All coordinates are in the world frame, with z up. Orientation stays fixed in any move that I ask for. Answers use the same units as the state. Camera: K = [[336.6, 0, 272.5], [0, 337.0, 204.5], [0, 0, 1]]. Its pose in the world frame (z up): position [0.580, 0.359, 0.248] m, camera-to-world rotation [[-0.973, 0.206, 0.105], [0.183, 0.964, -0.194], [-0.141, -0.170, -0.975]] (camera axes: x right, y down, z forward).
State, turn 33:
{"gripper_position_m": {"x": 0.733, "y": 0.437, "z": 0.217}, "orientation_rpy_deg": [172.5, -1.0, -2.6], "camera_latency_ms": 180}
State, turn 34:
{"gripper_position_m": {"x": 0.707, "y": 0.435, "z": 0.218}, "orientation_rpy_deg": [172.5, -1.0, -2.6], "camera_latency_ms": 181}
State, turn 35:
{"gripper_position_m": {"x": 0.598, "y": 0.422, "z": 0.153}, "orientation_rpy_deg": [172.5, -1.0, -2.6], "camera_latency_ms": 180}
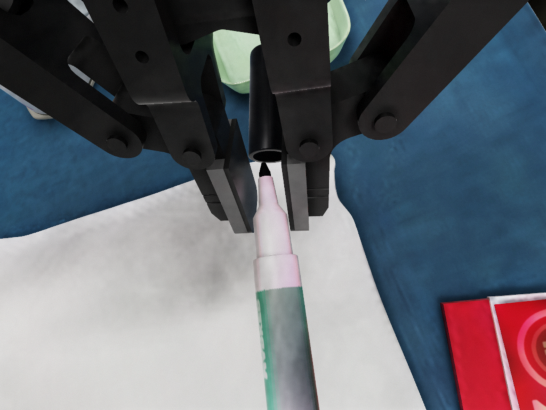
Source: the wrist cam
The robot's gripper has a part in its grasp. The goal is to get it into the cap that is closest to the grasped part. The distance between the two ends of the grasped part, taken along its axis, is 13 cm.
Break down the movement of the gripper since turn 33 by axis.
{"x": -0.135, "y": -0.015, "z": -0.064}
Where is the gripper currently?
{"x": 0.598, "y": 0.422, "z": 0.153}
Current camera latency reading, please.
180 ms
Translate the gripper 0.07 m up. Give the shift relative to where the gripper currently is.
{"x": 0.000, "y": 0.000, "z": 0.070}
